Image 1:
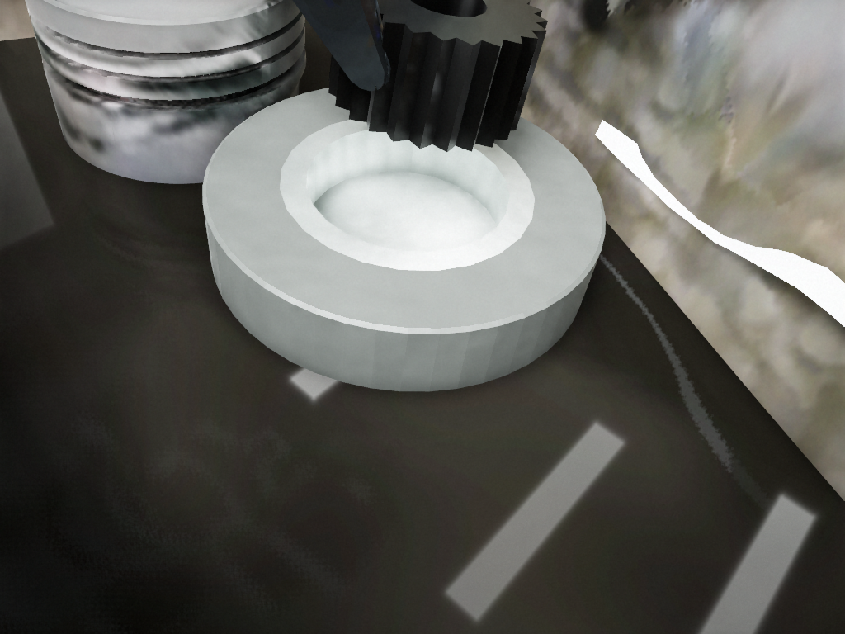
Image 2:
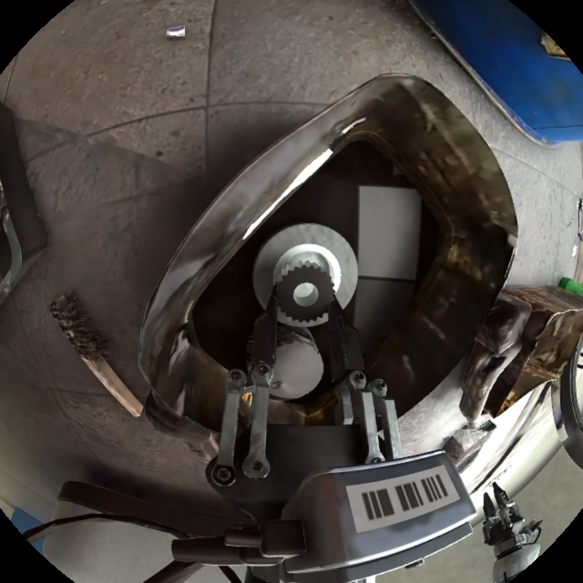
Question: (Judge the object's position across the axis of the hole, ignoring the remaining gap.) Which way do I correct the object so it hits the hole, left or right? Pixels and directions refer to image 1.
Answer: left
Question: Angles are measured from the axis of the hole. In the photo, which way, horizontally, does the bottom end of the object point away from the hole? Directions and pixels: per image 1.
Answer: Left
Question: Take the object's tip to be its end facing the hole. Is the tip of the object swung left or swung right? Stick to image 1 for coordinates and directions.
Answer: It's swung left.
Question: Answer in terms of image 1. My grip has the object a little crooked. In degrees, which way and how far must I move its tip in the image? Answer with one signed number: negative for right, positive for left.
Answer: -5°
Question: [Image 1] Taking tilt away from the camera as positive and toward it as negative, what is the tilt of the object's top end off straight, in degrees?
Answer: +4°
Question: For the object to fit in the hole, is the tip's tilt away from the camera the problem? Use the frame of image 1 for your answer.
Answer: No
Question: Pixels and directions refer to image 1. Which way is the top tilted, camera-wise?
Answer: Away from the camera.
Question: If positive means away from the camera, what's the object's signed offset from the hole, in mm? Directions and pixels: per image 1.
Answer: +7.2 mm
